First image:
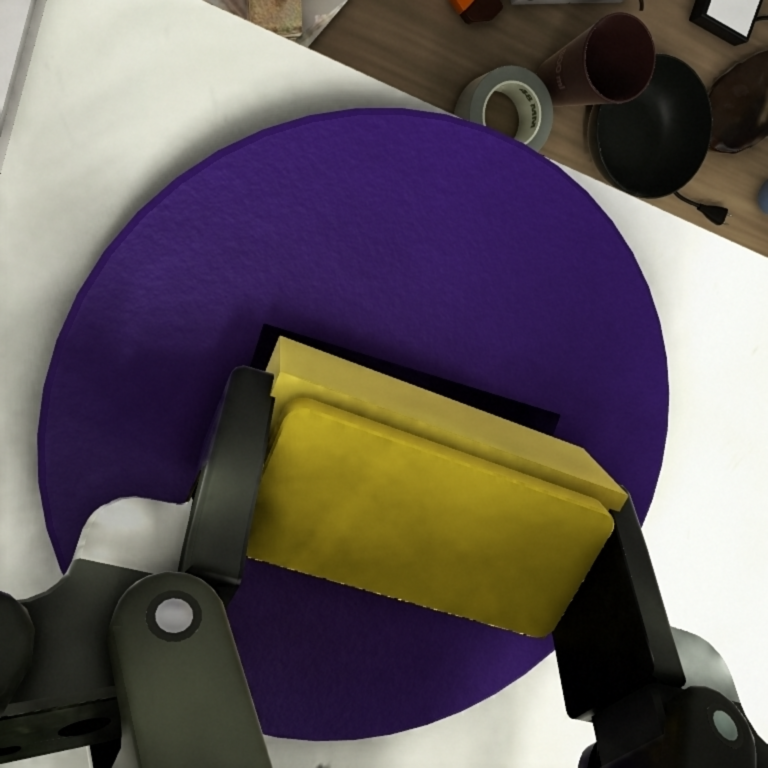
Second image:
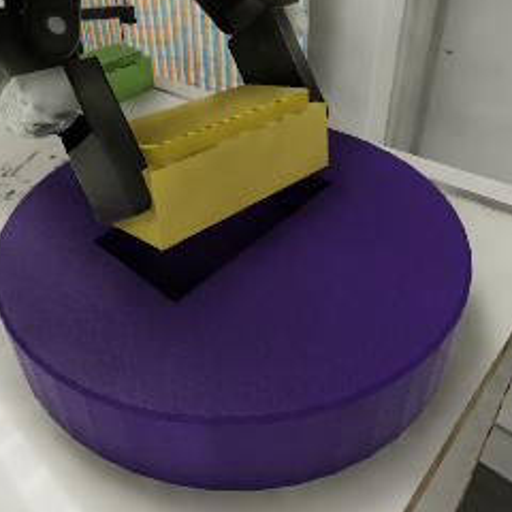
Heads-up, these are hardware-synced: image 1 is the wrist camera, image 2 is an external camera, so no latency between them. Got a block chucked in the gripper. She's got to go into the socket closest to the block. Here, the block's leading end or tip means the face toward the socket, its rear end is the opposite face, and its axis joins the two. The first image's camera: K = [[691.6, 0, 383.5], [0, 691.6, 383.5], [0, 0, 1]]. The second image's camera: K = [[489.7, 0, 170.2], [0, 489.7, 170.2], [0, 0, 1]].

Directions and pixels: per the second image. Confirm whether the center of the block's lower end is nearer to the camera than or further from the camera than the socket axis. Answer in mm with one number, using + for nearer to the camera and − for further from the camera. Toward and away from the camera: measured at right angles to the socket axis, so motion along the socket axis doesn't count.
-0.5
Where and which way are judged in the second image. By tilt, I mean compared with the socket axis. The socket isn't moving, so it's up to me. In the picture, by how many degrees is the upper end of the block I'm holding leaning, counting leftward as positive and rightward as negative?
3°
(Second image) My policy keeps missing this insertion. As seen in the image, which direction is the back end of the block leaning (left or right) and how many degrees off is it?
Left, 3 degrees
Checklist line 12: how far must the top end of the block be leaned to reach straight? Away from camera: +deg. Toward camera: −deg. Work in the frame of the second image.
-11°
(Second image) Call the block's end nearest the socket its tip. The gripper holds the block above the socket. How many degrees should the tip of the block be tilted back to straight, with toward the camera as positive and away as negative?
-11°
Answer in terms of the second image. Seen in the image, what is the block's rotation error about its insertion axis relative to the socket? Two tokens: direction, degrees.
clockwise 3
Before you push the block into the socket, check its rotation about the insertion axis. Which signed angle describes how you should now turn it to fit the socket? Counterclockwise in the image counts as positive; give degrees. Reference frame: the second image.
+3°
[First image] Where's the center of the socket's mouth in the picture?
[396, 453]
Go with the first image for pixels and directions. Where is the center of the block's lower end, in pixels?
[406, 467]
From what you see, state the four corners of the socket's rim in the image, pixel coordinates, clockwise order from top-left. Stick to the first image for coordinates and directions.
[263, 323], [560, 414], [506, 561], [208, 498]
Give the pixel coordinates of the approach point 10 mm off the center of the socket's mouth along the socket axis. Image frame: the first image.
[412, 469]
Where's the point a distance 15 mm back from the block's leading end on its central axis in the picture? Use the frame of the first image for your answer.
[421, 507]
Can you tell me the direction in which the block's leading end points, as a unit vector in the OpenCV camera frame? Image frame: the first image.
[-0.14, -0.34, 0.93]
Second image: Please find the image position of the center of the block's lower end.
[215, 189]
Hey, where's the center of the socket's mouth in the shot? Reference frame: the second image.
[217, 210]
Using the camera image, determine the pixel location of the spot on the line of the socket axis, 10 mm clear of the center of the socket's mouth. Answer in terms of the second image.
[216, 182]
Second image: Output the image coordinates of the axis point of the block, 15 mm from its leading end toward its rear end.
[209, 140]
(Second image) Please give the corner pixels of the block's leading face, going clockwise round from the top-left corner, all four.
[94, 215], [250, 148], [328, 165], [162, 250]
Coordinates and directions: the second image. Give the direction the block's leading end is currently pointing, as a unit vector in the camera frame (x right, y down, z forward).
[0.14, 0.93, 0.34]
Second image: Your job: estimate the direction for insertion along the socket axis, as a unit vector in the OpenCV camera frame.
[0.10, 0.85, 0.52]
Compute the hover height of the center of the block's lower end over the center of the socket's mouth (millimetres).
7.4
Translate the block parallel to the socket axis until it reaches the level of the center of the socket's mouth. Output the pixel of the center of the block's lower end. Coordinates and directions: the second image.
[216, 209]
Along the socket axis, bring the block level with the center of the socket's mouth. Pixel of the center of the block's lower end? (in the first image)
[394, 455]
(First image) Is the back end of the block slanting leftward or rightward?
It slants leftward.
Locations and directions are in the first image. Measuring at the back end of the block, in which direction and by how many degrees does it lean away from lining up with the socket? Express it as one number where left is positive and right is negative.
+9°
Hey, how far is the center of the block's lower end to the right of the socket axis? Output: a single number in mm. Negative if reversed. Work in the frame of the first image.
-0.3
